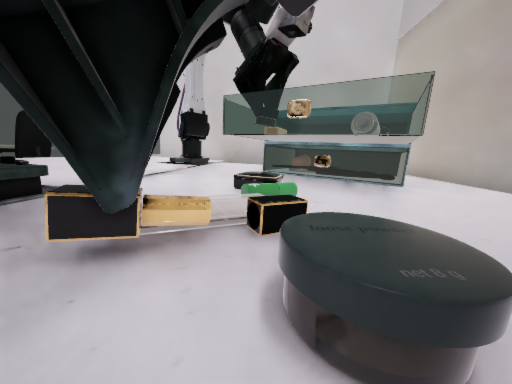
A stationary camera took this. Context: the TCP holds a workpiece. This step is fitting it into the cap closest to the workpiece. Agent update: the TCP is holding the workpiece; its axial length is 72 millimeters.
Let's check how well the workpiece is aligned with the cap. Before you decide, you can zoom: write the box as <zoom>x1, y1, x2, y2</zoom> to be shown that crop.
<zoom>80, 100, 270, 290</zoom>
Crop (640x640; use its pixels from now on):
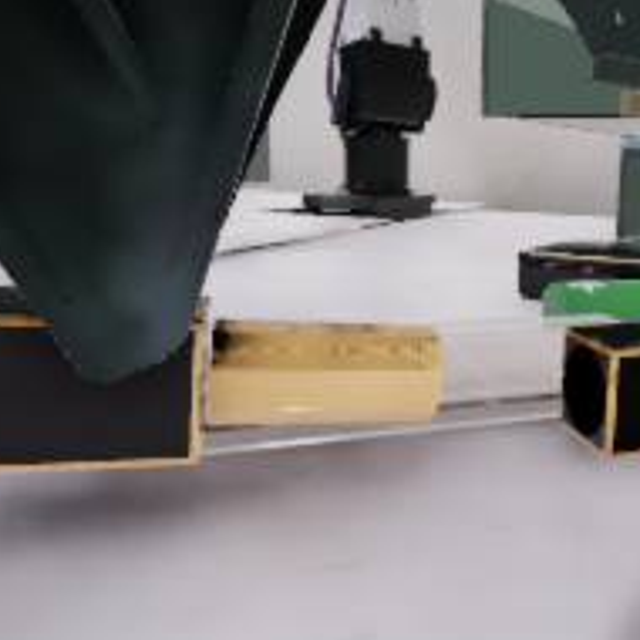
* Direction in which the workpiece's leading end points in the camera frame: [0.90, 0.04, 0.44]
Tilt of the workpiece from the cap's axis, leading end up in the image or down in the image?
Down
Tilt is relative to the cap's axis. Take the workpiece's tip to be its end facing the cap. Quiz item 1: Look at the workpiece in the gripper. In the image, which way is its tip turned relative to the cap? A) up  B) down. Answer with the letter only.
B
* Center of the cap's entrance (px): [583, 390]
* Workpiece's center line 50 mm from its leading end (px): [104, 371]
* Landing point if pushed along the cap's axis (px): [581, 360]
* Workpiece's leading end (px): [430, 372]
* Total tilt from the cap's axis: 5 degrees
